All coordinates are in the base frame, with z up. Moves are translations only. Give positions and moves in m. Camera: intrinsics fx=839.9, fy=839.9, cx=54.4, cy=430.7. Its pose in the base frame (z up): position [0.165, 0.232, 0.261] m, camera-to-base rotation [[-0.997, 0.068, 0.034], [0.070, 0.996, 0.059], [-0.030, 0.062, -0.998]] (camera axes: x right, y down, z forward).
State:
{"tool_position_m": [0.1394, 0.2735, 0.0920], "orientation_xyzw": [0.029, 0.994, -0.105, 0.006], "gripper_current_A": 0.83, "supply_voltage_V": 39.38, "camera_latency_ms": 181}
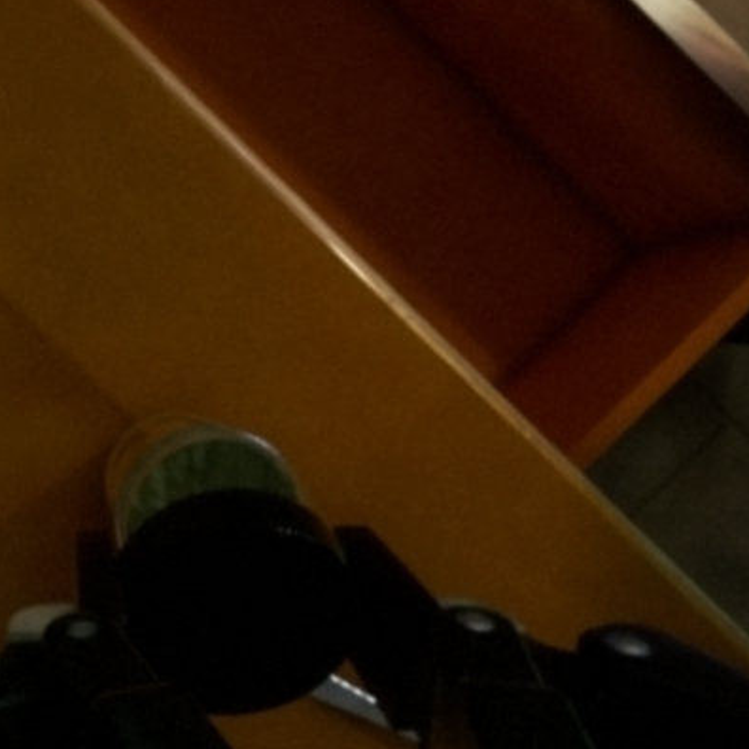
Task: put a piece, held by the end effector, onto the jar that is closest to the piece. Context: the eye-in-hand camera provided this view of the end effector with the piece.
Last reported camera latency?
181 ms
